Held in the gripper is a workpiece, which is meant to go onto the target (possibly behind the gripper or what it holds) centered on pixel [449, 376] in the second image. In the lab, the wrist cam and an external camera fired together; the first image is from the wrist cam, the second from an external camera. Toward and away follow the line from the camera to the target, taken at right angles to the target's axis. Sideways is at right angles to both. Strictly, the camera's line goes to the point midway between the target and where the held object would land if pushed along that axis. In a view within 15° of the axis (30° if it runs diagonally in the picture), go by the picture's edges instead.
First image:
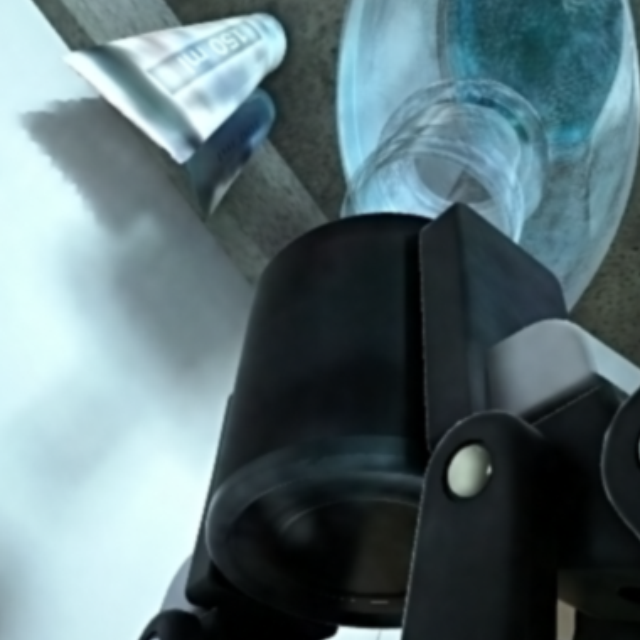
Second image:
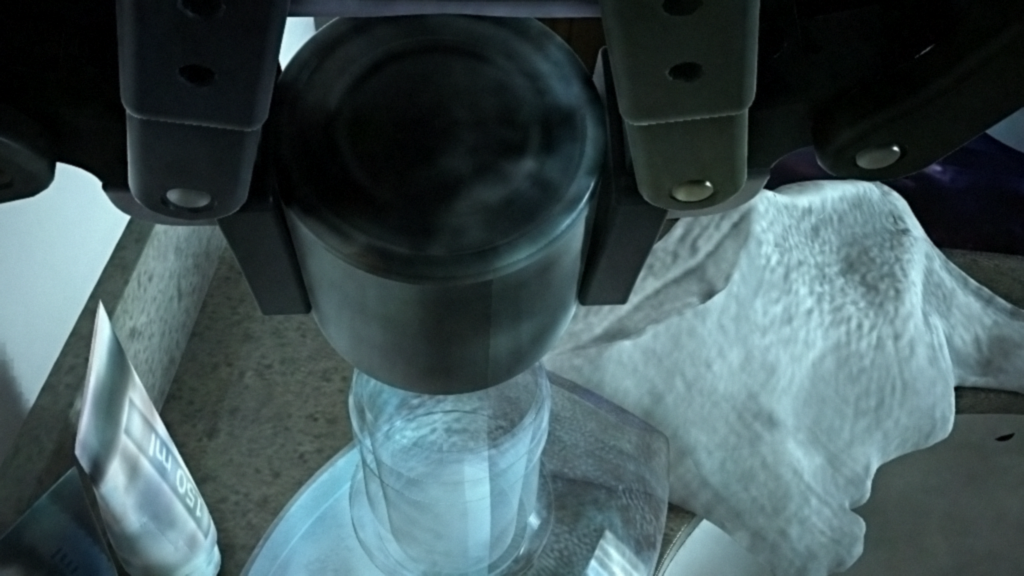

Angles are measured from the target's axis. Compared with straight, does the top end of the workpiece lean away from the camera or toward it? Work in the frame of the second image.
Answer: toward
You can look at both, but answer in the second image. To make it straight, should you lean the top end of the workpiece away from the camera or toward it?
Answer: away
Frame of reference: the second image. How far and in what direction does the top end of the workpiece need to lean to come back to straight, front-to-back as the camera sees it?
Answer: 18° away from the camera
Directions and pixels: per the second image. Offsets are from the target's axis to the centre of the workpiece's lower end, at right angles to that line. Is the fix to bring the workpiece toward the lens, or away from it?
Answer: Away from the lens, 0.7 mm.
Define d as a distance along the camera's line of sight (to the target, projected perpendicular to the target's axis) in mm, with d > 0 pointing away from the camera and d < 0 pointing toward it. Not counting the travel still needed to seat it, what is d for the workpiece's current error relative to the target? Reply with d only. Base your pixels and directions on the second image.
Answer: -0.7
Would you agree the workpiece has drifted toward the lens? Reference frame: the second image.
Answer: Yes
